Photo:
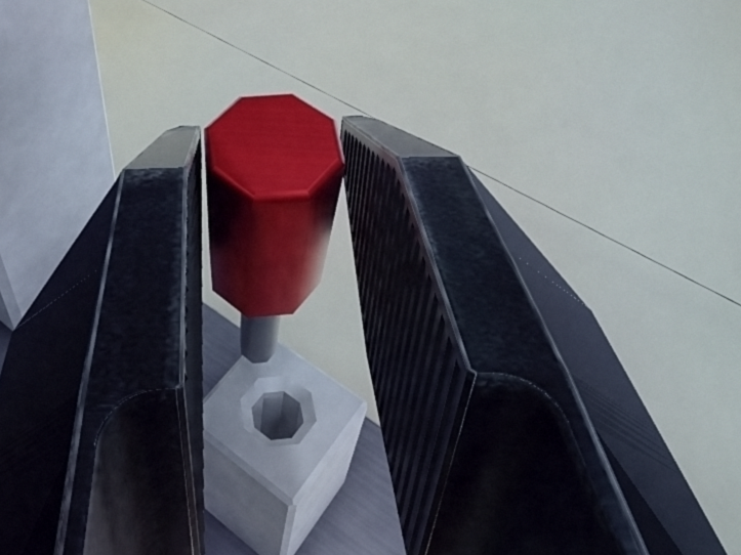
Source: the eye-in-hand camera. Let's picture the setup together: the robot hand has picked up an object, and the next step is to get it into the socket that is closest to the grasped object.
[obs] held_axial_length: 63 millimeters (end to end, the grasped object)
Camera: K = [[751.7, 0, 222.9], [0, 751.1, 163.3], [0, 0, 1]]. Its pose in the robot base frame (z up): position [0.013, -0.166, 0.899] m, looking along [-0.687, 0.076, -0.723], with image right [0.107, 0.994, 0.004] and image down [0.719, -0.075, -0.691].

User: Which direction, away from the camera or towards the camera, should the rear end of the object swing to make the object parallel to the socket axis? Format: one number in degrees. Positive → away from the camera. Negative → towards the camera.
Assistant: 8

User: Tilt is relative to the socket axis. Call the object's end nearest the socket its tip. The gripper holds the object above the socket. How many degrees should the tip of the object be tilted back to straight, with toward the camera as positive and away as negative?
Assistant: +8°

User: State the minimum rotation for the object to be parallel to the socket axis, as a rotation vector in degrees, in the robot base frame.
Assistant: [-1, -8, 0]

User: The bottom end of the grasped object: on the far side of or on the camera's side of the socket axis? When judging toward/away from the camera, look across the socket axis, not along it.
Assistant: Far side

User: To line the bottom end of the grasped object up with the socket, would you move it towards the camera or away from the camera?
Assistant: Towards

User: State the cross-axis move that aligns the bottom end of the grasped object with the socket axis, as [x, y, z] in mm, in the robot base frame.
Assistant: [6.5, 3.1, 0.0]

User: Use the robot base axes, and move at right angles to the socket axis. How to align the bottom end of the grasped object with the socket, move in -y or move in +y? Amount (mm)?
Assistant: +y, 3.1 mm

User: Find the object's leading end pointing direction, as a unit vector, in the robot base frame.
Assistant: [-0.14, 0.03, -0.99]

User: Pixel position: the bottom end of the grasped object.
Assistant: x=257, y=356

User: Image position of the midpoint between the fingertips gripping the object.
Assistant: x=262, y=149

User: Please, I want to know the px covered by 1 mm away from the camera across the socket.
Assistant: 5.3

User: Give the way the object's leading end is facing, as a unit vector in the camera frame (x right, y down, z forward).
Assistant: [0.01, 0.58, 0.81]

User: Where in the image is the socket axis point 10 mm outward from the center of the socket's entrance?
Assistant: x=281, y=383

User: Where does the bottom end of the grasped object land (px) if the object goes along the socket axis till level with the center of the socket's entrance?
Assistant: x=255, y=378
